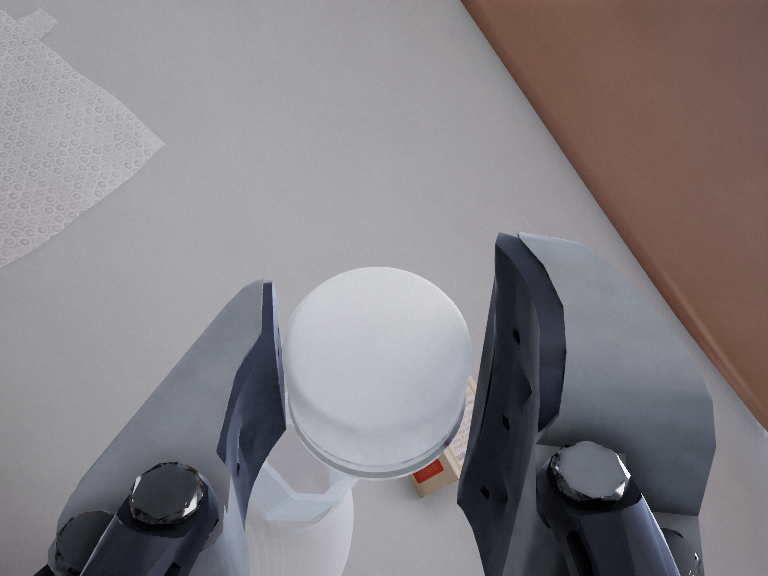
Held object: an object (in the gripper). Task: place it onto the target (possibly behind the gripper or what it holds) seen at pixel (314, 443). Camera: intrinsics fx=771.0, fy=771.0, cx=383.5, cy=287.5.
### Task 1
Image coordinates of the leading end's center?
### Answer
(377, 393)

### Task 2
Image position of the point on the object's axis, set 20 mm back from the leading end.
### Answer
(375, 344)

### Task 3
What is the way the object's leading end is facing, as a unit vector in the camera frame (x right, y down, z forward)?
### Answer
[0.00, 0.51, 0.86]

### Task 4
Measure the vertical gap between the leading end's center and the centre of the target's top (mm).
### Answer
30.2 mm

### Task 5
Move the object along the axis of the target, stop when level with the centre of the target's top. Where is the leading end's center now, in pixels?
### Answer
(315, 443)

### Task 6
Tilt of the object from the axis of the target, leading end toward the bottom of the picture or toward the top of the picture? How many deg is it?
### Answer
0°

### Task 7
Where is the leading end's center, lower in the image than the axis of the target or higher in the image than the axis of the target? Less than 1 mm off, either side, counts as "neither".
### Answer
neither

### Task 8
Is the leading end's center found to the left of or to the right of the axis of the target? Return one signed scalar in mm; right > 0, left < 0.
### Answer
+0.3

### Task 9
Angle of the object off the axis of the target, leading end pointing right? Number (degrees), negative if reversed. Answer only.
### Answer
+26

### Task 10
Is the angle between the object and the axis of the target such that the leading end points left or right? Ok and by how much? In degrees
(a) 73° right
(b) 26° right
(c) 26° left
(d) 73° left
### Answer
b
